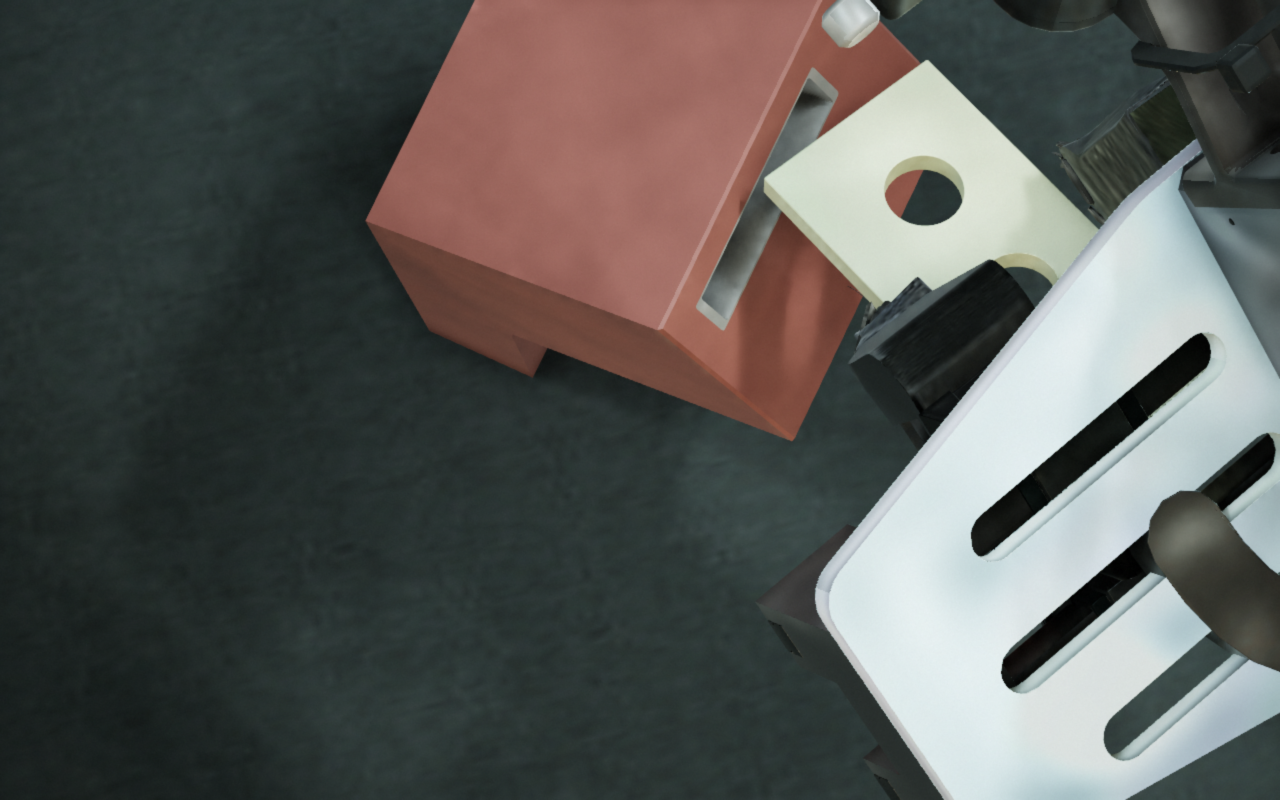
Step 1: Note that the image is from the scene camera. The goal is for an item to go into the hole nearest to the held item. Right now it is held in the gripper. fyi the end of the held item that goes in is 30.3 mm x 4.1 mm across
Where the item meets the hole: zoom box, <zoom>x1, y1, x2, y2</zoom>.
<zoom>660, 0, 1150, 490</zoom>
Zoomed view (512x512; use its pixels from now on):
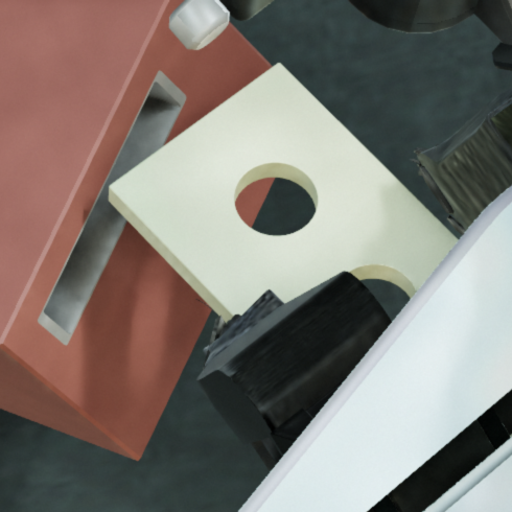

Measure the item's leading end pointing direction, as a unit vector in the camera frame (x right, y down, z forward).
[-0.64, -0.69, 0.35]

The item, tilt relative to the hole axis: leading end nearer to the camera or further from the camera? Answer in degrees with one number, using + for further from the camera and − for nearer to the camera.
-7

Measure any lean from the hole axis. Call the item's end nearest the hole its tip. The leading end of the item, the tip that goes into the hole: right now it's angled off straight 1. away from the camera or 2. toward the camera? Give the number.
2

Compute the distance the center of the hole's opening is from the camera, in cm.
71.2 cm

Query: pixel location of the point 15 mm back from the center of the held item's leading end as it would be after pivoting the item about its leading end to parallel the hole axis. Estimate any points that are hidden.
(286, 161)

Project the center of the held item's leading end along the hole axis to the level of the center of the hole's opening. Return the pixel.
(141, 112)

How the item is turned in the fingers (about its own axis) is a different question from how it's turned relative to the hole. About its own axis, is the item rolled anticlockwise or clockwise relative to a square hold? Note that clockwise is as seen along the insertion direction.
clockwise

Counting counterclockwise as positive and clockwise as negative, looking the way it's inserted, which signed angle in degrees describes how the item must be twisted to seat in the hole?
20°

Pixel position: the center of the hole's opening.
(112, 208)

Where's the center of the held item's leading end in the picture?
(193, 130)

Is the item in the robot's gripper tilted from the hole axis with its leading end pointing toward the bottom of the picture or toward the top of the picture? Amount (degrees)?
25° up

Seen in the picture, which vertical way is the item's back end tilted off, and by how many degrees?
Down, 25°

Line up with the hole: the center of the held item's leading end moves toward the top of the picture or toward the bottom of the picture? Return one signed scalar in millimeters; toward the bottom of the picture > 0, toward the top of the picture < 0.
13.4

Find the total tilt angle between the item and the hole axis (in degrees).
26
